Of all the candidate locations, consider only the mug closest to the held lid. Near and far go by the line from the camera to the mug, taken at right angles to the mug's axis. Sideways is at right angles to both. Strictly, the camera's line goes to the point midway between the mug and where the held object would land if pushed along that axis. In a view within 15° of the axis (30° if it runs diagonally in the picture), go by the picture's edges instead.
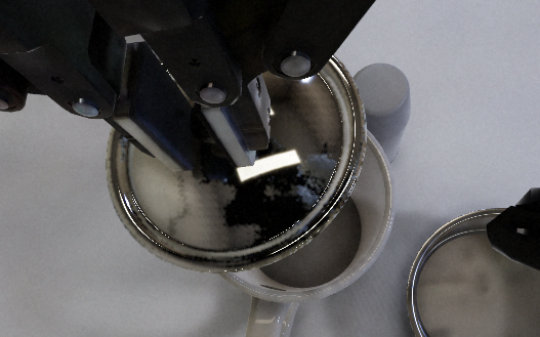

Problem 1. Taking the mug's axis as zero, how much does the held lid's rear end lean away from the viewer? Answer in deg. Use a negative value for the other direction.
+6

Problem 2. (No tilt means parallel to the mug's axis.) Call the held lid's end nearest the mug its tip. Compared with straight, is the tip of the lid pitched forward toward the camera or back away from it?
The tip is pitched forward toward the camera.
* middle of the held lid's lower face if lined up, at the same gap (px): (283, 185)

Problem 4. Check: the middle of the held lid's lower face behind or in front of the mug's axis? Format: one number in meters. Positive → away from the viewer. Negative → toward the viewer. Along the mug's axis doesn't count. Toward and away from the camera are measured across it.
+0.0253

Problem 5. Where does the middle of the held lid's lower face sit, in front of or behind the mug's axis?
behind
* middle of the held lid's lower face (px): (229, 140)
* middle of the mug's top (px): (287, 195)
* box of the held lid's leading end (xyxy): [126, 42, 347, 255]
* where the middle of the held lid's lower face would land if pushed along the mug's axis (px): (238, 154)
